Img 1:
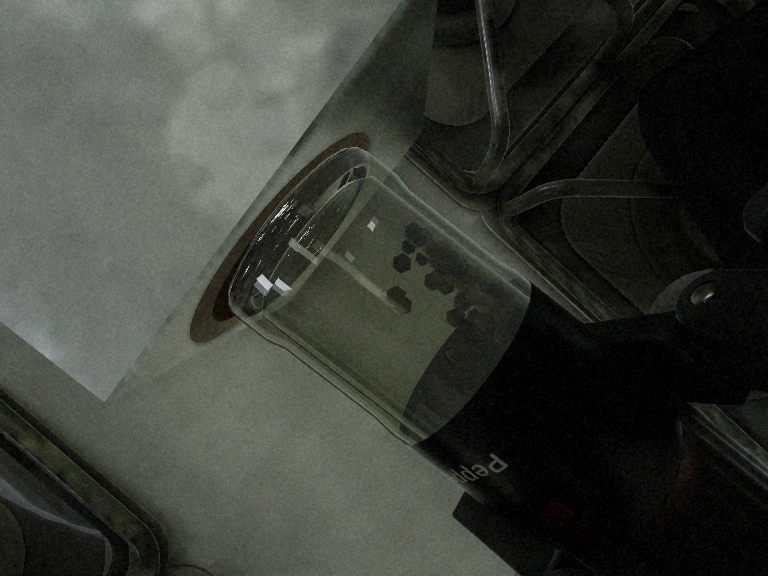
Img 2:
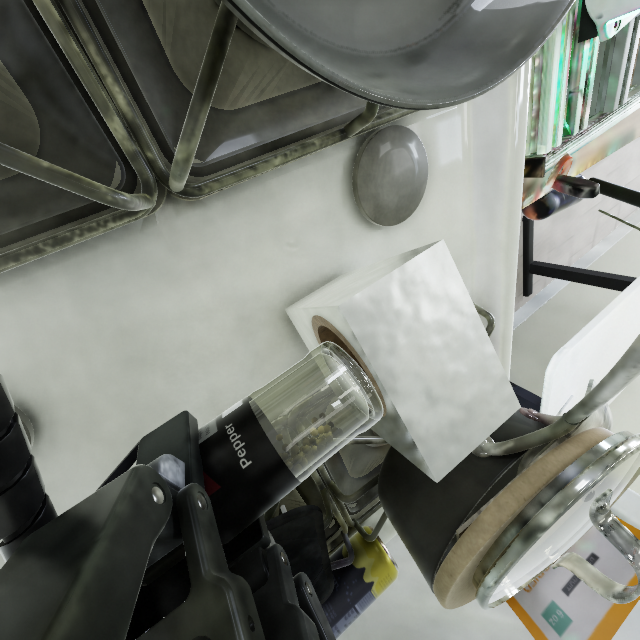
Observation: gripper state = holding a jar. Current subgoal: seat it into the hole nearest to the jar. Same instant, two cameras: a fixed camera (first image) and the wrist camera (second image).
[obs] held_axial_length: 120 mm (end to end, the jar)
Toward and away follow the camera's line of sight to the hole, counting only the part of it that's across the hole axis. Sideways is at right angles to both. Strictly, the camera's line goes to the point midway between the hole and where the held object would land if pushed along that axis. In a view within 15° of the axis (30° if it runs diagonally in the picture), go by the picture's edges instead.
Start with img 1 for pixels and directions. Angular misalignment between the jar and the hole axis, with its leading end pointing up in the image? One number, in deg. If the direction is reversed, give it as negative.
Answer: -1

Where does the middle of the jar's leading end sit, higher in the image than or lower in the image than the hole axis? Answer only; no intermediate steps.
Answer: higher

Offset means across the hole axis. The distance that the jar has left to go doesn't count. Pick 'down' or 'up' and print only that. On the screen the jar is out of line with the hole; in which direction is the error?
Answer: up

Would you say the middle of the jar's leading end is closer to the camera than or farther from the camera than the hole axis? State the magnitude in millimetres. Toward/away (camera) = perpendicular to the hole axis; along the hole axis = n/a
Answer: closer, 7.9 mm

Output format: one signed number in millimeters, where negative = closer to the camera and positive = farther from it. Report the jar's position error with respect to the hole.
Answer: -7.9

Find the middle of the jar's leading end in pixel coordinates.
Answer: (292, 226)

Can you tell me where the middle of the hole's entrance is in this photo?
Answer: (288, 241)

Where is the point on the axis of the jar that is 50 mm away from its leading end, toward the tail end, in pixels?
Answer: (480, 371)

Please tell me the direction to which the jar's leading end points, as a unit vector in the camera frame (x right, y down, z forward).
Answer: [-0.79, -0.61, -0.02]

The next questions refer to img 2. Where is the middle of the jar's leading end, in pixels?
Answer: (354, 376)

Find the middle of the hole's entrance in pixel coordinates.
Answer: (345, 365)

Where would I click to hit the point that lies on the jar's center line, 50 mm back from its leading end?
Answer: (263, 444)

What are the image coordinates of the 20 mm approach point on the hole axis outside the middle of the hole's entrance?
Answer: (311, 389)

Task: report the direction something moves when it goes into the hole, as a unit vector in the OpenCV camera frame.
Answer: [0.82, -0.52, 0.24]

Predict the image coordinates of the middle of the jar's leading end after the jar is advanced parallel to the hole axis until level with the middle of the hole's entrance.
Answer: (355, 375)

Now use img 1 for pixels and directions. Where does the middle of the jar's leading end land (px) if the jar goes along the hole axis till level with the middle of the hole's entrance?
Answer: (291, 225)

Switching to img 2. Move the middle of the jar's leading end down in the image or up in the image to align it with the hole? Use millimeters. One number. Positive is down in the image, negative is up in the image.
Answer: -6.7

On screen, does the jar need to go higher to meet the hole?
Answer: Yes
